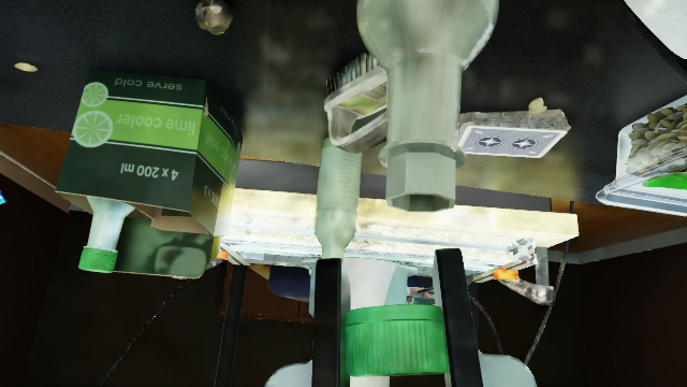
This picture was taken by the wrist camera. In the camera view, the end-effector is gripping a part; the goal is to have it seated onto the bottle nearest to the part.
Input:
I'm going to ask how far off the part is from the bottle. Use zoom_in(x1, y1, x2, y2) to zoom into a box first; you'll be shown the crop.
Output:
zoom_in(230, 87, 530, 387)
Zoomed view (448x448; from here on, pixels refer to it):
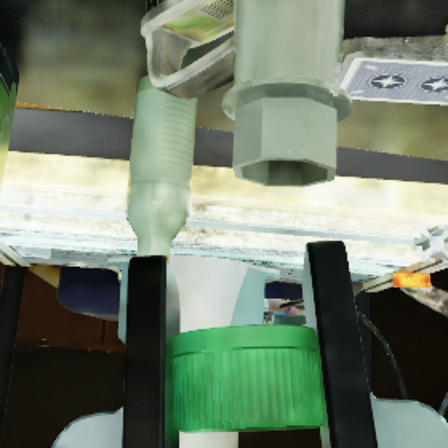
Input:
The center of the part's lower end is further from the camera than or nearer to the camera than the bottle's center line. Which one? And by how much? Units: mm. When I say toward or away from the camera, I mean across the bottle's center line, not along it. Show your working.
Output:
Leading end at (243, 334), bottle at (284, 173)
Gap along the axis ≈ 31.6 mm
Pushed straight on, it lands at (250, 165)
Its miss has a component of 6.2 px nearer to the camera
Scale that way ≈ 1.48 px/mm
Offset = 6.2 / 1.48 = 4.2 mm
Final answer: 4.2 mm nearer
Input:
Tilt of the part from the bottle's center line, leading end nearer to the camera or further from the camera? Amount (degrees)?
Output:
4° further
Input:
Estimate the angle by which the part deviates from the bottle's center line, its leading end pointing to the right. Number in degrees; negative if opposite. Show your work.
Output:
Leading end at (243, 334)
10 mm back along its center line: (247, 394)
If it were straight, that would be at (240, 393)
The difference has a component of 7.1 px to the right
At about 5.79 px/mm, that's 7.1 / 5.79 = 1.2 mm
Its tail end leans asin(1.2 / 10) = 7° that way, so its leading end points to the left
Final answer: -7
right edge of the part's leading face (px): (316, 330)
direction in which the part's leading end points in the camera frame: [-0.04, -0.93, 0.37]
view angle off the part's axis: 83°
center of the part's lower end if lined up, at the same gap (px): (279, 338)
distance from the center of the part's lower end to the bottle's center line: 7.8 mm
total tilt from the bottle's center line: 8°
